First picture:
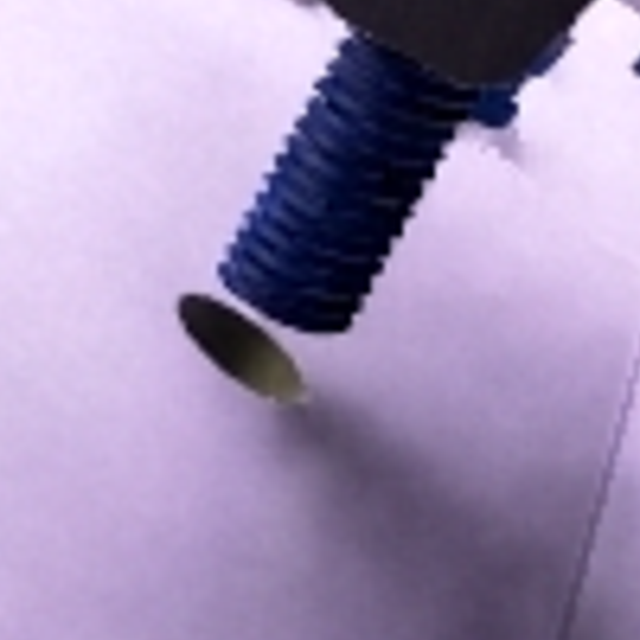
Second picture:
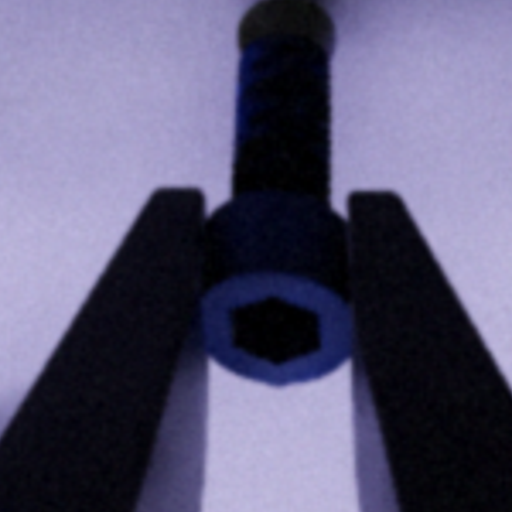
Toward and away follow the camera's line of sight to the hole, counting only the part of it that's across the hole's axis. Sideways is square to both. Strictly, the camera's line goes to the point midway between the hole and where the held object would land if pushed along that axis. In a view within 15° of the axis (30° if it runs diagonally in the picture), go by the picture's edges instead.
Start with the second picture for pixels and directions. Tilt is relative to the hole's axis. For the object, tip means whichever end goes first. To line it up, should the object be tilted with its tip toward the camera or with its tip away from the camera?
Tilt it 9° with its tip away from the camera.
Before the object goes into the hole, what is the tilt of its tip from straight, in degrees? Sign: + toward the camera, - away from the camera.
+9°
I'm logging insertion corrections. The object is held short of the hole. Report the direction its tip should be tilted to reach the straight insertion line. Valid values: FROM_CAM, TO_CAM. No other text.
FROM_CAM
